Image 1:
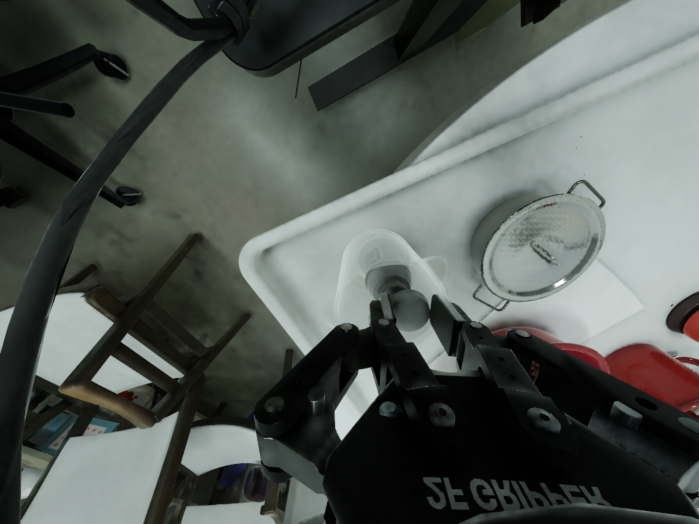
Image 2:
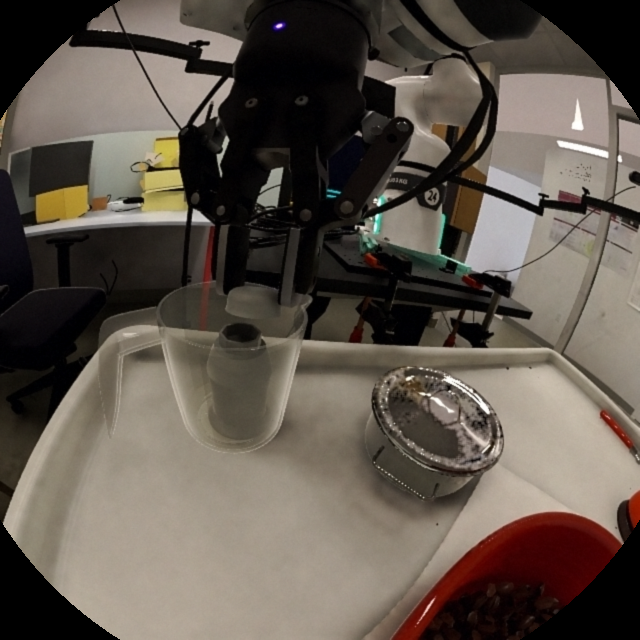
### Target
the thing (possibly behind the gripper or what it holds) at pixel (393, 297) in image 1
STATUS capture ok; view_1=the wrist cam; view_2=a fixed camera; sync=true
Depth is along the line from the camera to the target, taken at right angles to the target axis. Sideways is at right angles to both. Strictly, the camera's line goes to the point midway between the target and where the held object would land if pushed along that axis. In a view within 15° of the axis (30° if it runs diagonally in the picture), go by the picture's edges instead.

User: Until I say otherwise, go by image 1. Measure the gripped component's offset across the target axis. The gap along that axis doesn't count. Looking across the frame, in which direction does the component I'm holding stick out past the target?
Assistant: To the right.
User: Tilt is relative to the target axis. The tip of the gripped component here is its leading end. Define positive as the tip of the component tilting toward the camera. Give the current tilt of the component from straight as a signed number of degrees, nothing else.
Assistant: -11
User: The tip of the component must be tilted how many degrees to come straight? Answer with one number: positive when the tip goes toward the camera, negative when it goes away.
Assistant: +11°
